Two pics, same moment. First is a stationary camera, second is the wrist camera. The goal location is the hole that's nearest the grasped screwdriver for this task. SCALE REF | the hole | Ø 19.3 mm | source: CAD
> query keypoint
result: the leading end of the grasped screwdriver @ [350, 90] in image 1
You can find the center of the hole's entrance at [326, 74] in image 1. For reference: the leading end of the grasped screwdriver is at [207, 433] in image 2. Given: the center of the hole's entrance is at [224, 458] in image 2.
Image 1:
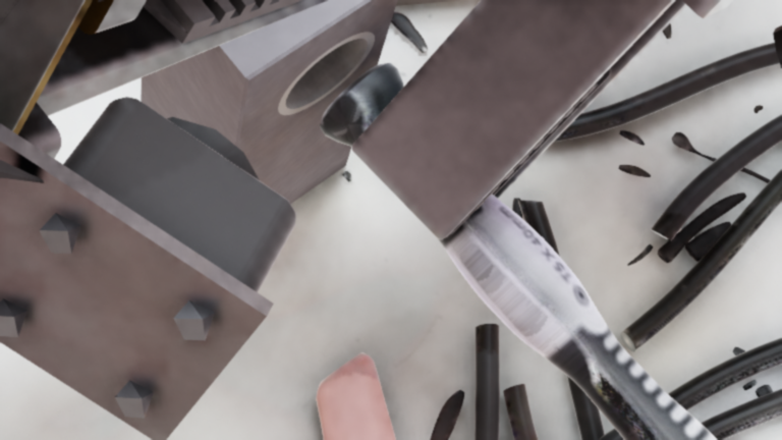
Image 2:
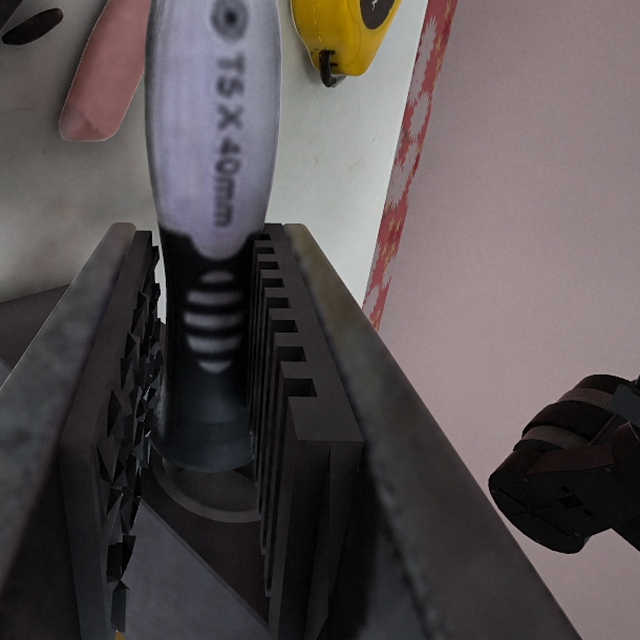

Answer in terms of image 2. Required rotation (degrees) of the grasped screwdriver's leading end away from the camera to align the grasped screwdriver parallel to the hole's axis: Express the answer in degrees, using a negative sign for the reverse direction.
-1
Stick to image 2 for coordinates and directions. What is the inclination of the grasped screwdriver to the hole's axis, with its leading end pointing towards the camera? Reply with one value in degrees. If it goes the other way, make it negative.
-1
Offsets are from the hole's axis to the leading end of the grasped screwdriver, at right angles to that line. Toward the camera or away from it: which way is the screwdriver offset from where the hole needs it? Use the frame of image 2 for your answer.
Toward
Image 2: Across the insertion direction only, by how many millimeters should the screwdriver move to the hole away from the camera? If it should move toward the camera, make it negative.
+0.7 mm
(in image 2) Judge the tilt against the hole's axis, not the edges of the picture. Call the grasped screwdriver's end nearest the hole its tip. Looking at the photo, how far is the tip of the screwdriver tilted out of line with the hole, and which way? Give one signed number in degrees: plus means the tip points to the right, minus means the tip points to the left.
6°
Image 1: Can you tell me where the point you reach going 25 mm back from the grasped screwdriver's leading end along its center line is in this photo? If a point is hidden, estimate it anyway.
[441, 188]
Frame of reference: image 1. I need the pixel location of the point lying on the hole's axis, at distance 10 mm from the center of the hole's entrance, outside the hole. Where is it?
[360, 114]
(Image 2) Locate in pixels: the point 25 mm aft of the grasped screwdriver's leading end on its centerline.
[210, 283]
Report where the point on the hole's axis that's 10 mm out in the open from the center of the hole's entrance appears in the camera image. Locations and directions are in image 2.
[233, 405]
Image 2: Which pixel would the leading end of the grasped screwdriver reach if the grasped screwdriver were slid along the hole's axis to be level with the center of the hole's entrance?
[204, 457]
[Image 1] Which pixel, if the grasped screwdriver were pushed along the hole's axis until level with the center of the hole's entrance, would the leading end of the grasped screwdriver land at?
[335, 72]
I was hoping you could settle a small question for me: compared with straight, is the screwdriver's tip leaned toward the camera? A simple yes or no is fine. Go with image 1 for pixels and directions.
Yes
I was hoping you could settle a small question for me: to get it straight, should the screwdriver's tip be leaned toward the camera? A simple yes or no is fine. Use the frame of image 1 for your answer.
No
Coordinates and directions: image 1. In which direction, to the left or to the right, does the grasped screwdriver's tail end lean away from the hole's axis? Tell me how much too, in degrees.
3 deg right
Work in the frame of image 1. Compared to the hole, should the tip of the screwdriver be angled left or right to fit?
Right.
